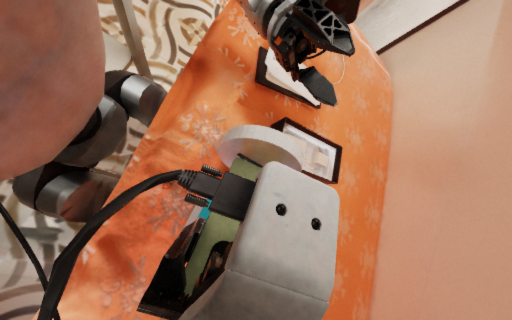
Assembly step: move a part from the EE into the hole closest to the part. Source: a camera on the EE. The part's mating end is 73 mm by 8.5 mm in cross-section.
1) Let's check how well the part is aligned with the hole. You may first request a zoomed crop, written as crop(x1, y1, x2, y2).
crop(200, 100, 300, 200)
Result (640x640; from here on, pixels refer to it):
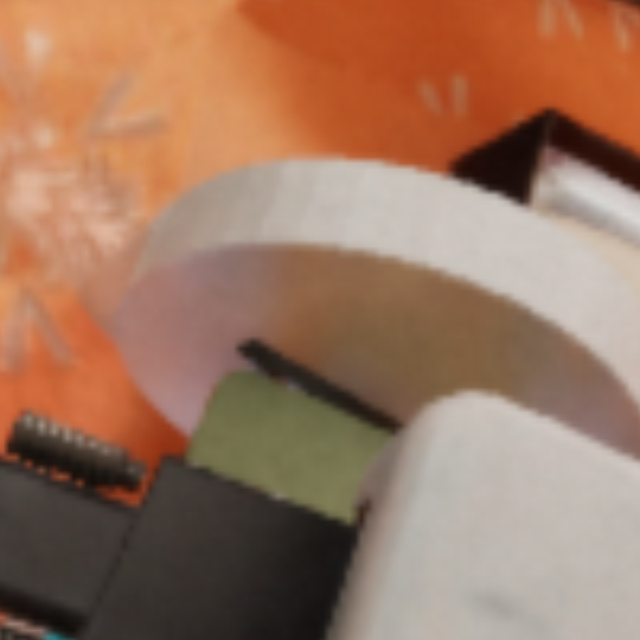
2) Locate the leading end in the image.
(368, 431)
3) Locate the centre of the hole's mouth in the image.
(372, 418)
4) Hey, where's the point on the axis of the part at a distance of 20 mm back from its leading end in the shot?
(347, 500)
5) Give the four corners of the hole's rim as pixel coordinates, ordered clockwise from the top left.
(232, 349), (251, 336), (501, 480), (477, 488)
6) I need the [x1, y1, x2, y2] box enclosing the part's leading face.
[232, 361, 501, 497]
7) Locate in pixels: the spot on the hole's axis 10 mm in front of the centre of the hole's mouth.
(362, 454)
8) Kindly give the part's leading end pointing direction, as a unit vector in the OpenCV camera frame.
[0.24, -0.73, 0.65]
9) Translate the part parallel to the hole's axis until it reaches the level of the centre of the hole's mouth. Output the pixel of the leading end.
(374, 410)
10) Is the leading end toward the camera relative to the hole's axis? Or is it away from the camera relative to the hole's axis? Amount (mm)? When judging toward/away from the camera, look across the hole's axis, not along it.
Can't tell exactly from this view: probably between 14 mm toward and 0 mm. I'd look again from closer, or from another side.
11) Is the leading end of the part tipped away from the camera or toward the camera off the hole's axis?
Away
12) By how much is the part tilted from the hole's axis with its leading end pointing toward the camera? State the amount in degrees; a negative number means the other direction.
-11.6
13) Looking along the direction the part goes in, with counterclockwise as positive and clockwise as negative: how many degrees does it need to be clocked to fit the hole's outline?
-14.9°
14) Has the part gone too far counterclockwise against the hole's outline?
Yes
